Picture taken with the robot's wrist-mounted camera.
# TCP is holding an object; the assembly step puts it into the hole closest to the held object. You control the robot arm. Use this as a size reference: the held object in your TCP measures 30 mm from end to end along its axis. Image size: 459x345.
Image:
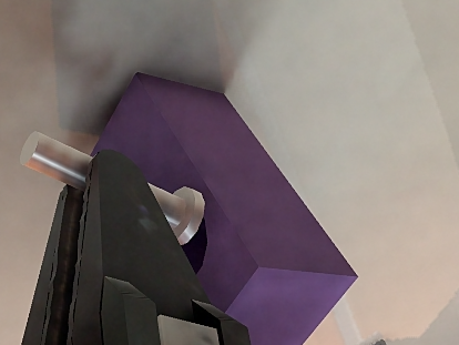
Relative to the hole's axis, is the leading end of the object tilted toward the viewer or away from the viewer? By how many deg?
Toward, 6°

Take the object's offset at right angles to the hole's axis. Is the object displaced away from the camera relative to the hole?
No

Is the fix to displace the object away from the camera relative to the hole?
Yes

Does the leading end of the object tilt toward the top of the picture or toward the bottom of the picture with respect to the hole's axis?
Down
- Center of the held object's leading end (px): (185, 218)
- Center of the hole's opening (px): (178, 243)
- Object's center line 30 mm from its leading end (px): (29, 147)
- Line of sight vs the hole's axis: 52°
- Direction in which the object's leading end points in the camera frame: [0.79, 0.36, 0.49]

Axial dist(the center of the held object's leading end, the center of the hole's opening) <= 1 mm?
No
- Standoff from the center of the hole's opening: 6.0 mm
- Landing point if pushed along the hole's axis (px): (213, 222)
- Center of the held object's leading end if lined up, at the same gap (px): (151, 240)
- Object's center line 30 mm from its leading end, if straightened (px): (25, 197)
